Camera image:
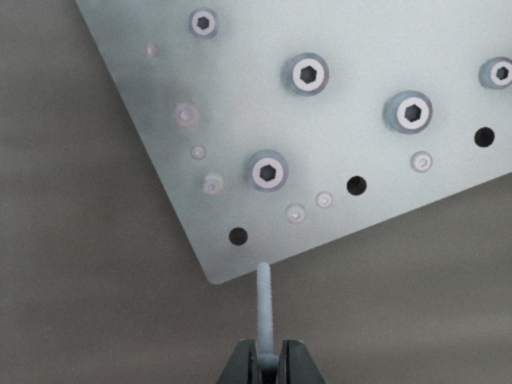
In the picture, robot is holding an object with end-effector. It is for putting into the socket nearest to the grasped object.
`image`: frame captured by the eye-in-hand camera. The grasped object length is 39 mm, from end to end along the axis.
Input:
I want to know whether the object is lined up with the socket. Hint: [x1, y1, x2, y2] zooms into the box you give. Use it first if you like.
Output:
[140, 184, 340, 384]
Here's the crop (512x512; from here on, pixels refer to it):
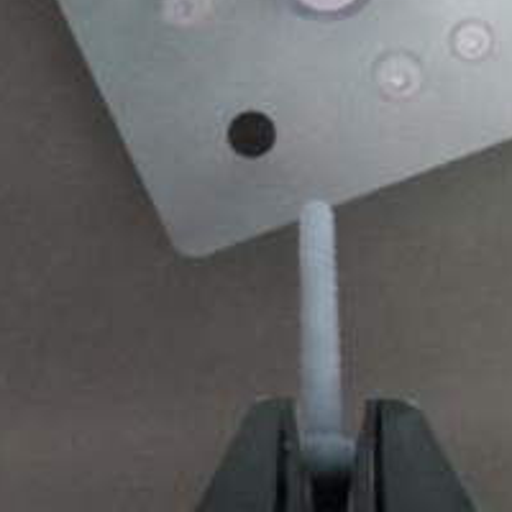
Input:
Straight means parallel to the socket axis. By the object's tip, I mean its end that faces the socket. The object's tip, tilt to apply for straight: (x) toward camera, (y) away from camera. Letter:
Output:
y
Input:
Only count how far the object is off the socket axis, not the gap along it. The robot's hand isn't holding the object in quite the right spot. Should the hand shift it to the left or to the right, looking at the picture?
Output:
It should shift it to the left.
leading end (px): (316, 211)
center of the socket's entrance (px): (251, 134)
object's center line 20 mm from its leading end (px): (319, 344)
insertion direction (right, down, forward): [-0.01, -0.23, 0.97]
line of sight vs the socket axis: 18°
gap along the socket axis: 27.5 mm
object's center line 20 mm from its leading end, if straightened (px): (322, 298)
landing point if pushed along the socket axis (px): (309, 127)
